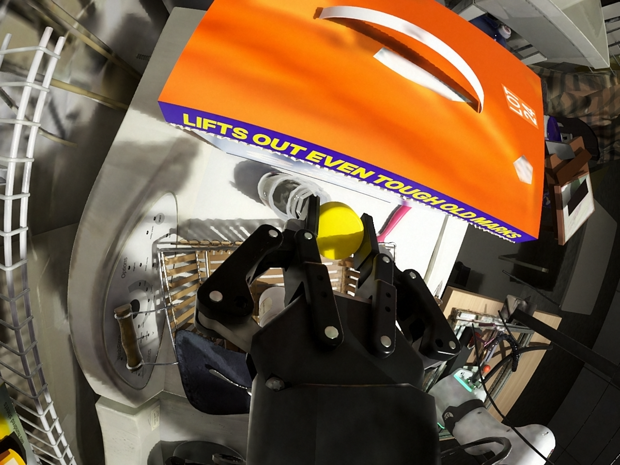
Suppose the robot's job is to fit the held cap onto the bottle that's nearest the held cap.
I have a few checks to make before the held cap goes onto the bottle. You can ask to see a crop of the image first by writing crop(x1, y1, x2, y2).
crop(280, 170, 400, 290)
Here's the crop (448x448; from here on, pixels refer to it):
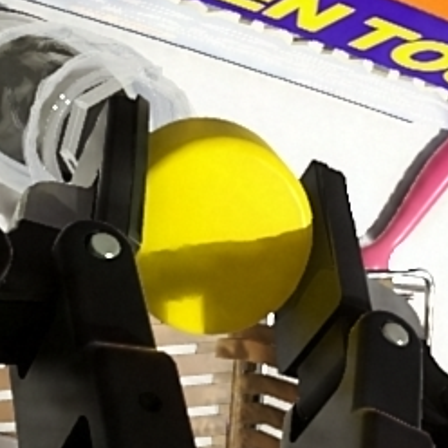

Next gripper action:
Swing the held cap's back end 3 degrees right and 7 degrees up in the image, pivoting on its leading end. Shift the held cap 5.2 mm left and 8.6 mm up in the image. Then slide it straight on.
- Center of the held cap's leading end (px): (201, 213)
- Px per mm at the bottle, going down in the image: 4.8
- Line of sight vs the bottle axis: 13 degrees
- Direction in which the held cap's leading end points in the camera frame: [-0.11, -0.30, 0.95]

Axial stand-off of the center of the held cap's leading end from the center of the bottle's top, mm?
Hard to tell from nearly end-on: about 17 to 41 mm. A side view would settle it.
